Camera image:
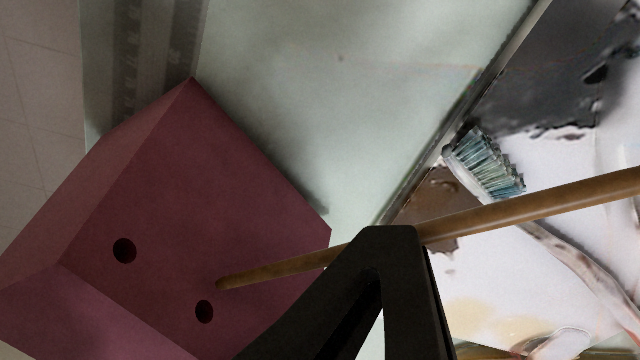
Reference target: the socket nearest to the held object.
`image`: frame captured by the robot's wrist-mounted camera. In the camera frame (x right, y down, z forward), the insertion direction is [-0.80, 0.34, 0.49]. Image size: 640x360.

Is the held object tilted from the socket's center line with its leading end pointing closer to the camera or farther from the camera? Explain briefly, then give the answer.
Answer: Leading end at (217, 284)
50 mm back along its center line: (370, 246)
If it were straight, that would be at (356, 239)
The difference has a component of 14.0 px farther from the camera
At about 1.76 px/mm, that's 14.0 / 1.76 = 8.0 mm
Its tail end leans asin(8.0 / 50) = 9° that way, so its leading end points closer to the camera
Final answer: closer
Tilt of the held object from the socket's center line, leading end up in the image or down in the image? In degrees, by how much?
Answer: up, 3°
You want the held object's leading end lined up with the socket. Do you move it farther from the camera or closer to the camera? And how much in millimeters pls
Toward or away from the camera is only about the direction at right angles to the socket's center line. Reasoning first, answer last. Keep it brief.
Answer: Leading end at (217, 284), socket at (204, 311)
Gap along the axis ≈ 1.7 mm
Pushed straight in, it lands at (213, 285)
Its miss has a component of 15.5 px farther from the camera
Scale that way ≈ 2.53 px/mm
Offset = 15.5 / 2.53 = 6.1 mm
Final answer: closer, 6.1 mm
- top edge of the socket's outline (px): (201, 299)
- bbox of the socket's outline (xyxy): [195, 299, 213, 323]
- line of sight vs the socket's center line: 43°
